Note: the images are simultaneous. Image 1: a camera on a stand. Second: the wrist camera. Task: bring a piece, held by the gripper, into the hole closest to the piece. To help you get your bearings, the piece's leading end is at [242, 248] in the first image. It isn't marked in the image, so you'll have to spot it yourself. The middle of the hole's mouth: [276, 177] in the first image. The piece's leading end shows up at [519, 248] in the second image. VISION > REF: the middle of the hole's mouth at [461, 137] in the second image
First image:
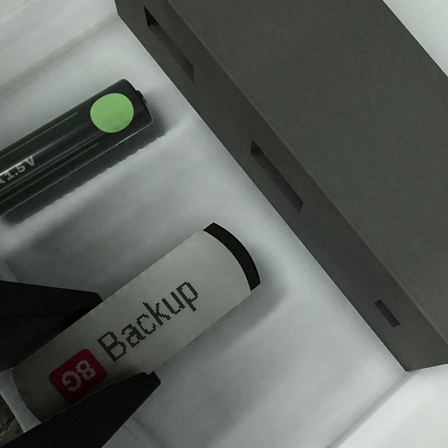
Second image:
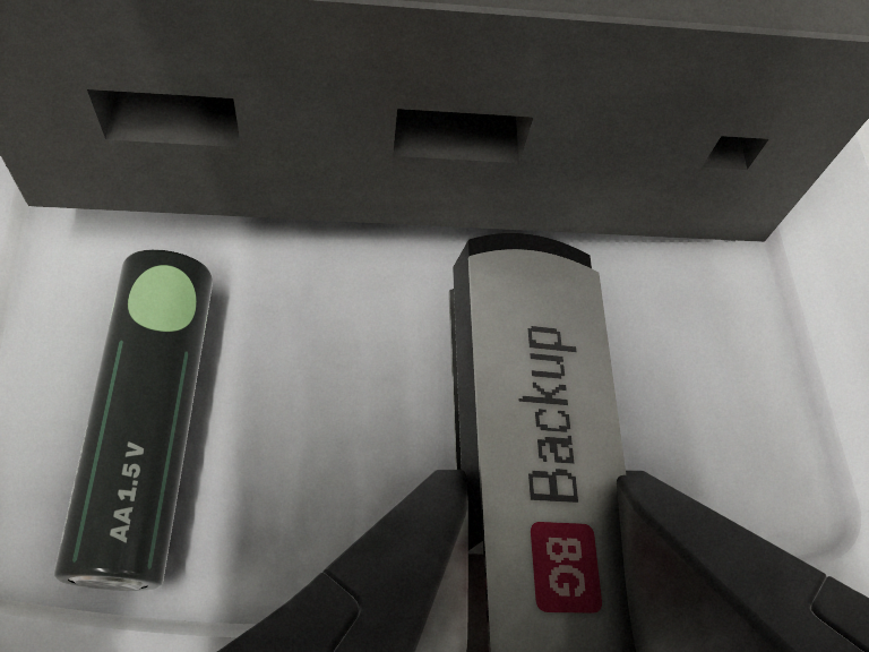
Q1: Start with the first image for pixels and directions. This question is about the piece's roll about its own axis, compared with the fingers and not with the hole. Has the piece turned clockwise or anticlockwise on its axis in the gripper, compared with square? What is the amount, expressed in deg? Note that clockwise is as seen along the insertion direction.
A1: clockwise, 17°
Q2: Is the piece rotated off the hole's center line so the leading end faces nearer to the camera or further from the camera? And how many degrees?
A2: further, 1°
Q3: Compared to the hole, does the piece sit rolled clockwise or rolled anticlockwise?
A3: clockwise
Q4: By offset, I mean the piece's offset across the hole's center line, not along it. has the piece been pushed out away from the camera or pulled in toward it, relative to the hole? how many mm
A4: pushed out away from the camera, 2.1 mm
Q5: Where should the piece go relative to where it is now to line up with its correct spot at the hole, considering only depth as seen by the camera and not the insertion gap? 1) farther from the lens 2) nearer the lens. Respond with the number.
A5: 2
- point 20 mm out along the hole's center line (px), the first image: [208, 226]
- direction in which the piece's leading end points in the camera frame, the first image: [0.75, -0.60, 0.29]
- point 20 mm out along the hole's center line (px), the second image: [465, 253]
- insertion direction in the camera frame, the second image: [-0.02, -0.89, 0.45]
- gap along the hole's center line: 16.5 mm
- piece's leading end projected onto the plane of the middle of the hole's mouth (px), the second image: [513, 155]
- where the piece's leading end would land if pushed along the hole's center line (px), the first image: [296, 208]
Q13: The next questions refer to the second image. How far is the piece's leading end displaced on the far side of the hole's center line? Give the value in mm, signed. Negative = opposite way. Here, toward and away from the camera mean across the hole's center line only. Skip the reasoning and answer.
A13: 5.2
